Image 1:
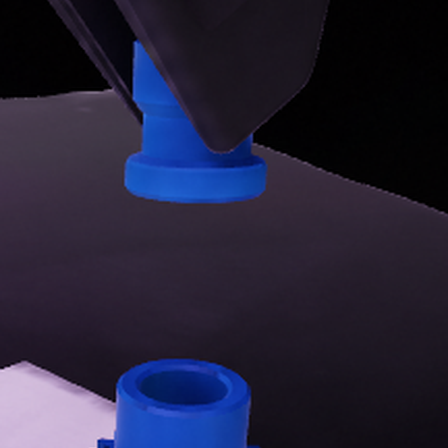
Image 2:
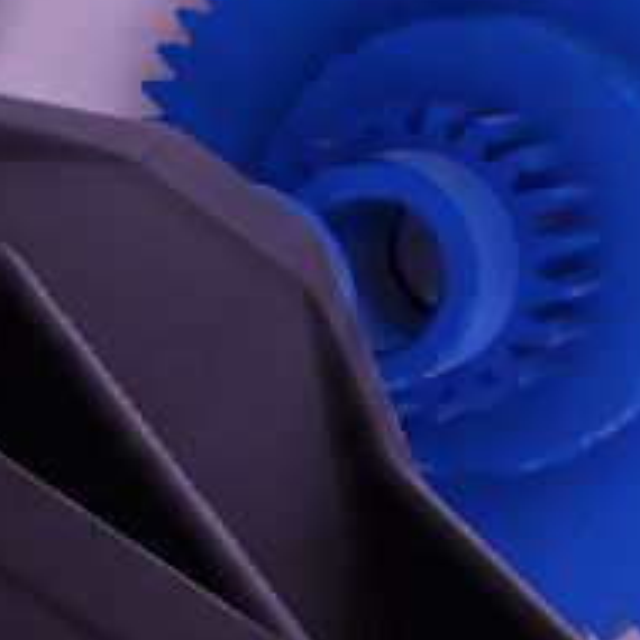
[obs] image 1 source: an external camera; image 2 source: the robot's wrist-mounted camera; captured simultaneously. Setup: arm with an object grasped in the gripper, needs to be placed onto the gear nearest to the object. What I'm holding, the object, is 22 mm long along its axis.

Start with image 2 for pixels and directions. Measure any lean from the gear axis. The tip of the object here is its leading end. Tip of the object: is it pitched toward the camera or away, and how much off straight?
Toward, 5°

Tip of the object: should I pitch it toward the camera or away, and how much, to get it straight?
Away, 5°
